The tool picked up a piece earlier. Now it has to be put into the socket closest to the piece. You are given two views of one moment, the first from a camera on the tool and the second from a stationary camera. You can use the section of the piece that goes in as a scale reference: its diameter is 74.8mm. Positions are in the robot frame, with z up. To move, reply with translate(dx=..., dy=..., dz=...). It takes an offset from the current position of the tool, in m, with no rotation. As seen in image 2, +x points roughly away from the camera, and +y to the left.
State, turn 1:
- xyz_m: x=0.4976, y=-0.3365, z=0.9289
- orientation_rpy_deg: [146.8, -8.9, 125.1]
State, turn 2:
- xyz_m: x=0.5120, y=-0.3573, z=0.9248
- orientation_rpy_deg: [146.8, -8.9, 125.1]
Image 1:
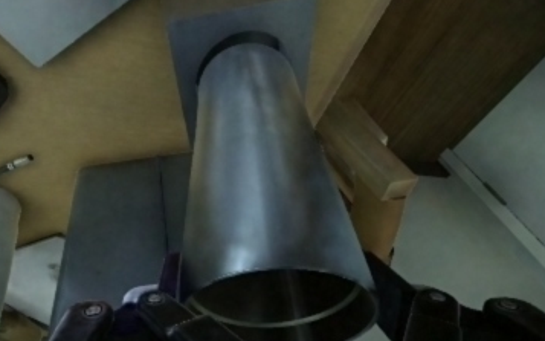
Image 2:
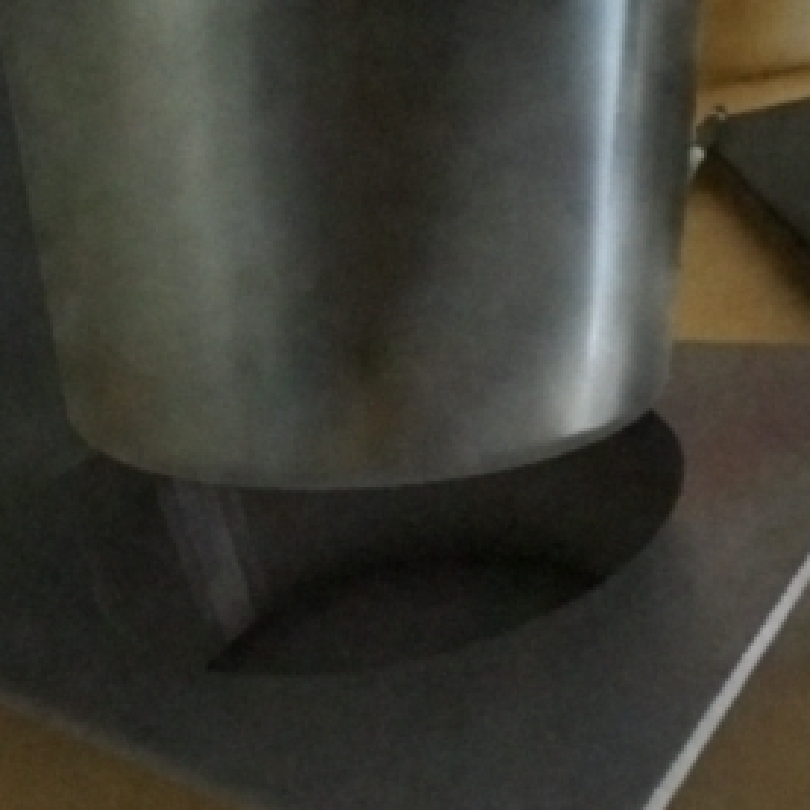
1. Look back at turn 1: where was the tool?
x=0.4976, y=-0.3365, z=0.9289
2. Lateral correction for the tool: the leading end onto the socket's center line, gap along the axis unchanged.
translate(dx=-0.0009, dy=0.0017, dz=0.0000)
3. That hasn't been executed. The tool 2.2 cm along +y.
translate(dx=0.0000, dy=0.0220, dz=0.0000)
